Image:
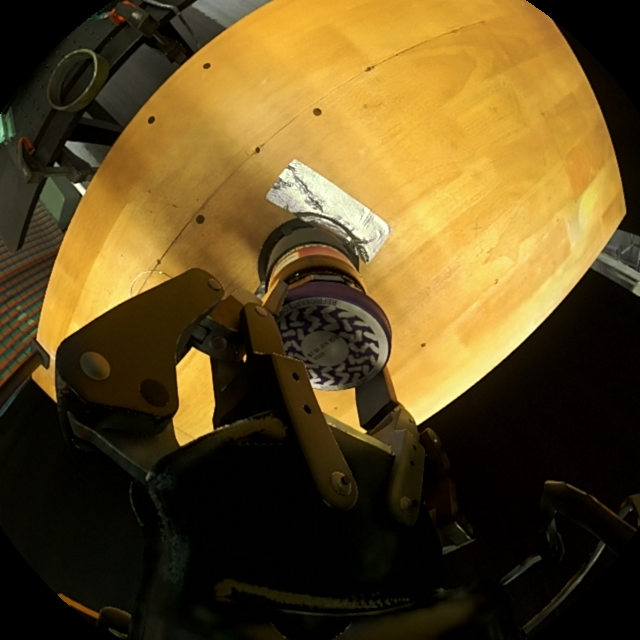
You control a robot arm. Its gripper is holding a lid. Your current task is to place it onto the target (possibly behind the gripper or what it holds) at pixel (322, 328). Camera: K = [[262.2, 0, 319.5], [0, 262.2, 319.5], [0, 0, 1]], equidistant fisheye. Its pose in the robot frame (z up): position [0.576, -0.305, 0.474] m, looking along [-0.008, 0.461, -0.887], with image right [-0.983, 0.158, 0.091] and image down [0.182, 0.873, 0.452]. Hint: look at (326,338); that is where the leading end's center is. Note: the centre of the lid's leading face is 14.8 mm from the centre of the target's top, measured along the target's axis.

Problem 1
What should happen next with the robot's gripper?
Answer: Tilt the lid's rear end 15° right and 8° to the near side, pivoting on its leading end. Shift the lid 1.2 mm left and 2.3 mm to the far side. Then slide it straight on.

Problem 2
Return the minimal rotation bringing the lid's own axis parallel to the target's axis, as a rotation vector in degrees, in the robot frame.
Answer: [8, -14, 0]

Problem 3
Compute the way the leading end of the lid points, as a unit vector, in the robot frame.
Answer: [-0.25, -0.14, -0.96]

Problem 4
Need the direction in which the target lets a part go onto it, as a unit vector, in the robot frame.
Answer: [0.00, 0.00, -1.00]

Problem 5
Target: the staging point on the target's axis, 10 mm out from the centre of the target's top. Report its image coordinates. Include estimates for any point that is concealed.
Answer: (324,337)

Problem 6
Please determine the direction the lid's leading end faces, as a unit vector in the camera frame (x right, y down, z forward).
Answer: [0.14, -0.60, 0.79]

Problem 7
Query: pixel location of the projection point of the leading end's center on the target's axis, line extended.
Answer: (325,342)

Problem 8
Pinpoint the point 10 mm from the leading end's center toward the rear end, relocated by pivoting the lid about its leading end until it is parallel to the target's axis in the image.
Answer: (329,348)

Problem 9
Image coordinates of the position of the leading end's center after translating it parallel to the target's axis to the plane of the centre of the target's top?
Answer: (323,324)
